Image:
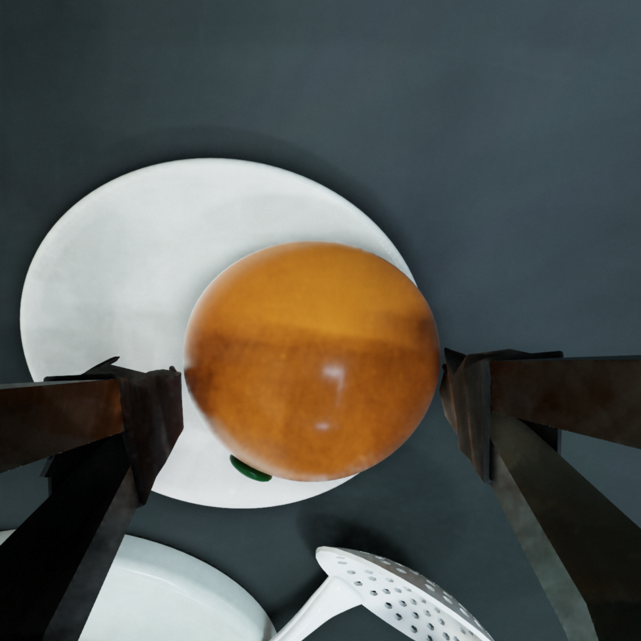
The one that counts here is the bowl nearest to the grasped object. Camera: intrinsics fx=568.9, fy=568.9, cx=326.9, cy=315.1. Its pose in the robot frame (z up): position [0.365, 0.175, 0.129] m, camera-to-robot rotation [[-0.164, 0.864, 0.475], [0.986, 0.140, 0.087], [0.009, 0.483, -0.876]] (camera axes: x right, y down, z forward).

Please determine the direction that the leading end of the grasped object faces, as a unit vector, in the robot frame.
[0.01, -0.02, -1.00]

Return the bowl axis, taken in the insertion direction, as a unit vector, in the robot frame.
[0.00, 0.00, -1.00]

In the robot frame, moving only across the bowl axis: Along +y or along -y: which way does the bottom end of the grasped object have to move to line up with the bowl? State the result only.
-y

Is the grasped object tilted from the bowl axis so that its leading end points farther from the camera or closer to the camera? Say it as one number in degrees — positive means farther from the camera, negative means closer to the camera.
1

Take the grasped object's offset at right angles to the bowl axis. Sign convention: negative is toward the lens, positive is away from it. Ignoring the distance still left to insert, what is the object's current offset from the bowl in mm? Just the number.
-10

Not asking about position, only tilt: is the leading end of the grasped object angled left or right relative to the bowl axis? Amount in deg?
left, 1 degree

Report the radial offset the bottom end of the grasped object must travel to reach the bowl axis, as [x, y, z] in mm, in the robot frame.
[9.6, -19.9, 0.0]
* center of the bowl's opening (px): (227, 360)
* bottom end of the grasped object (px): (312, 357)
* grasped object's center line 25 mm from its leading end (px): (313, 428)
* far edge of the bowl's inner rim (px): (213, 491)
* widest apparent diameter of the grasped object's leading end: 253 px
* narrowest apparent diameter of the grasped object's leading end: 214 px
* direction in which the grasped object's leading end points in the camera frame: [-0.03, -0.48, 0.88]
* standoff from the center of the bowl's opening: 9 mm
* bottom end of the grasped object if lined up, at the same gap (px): (222, 380)
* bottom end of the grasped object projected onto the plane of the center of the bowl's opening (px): (312, 338)
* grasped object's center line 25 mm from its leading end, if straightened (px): (310, 429)
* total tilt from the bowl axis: 1 degree
